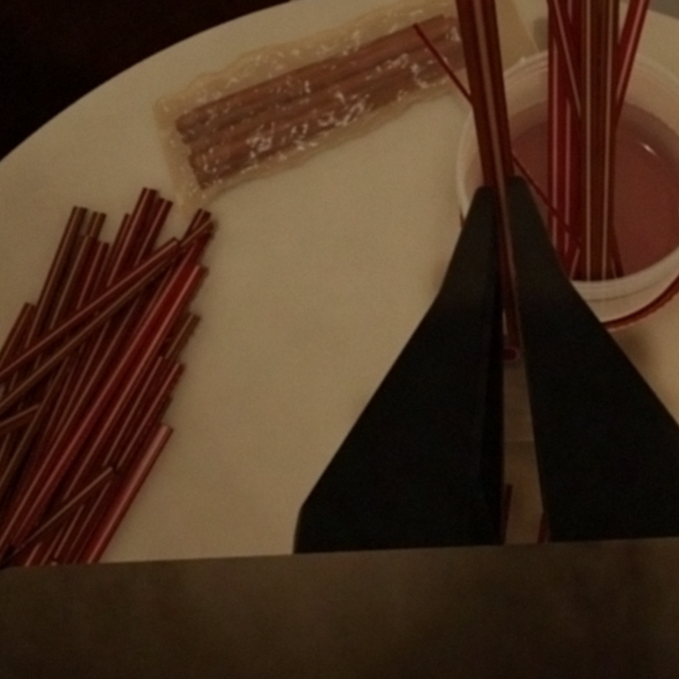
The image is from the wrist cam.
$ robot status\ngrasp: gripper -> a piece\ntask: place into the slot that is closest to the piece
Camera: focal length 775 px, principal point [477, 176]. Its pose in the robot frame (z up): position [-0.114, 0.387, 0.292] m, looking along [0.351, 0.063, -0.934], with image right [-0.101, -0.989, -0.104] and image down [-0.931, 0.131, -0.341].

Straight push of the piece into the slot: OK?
No. Tilt the piece's tail end 4° toward the camera, pivoting on its leading end. Move the piece 5.5 mm left and 9.4 mm away from the camera. Then slide it straight in.
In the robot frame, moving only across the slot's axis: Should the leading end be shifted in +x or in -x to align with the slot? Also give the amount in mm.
+x, 8.3 mm
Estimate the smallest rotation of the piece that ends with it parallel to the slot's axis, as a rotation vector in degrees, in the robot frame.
[-1, -4, 0]
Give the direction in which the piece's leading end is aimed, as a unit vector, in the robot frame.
[-0.39, 0.02, -0.92]
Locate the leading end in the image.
[521, 344]
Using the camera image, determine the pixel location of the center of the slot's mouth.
[502, 354]
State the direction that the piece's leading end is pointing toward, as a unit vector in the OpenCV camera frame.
[0.11, 0.68, 0.72]
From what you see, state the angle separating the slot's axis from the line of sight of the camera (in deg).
27°
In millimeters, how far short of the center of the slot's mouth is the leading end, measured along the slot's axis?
21.9 mm
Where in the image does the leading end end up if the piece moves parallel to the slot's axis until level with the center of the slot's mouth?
[528, 381]
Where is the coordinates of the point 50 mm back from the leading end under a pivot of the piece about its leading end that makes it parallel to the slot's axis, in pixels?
[499, 228]
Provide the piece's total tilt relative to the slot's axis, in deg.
4°
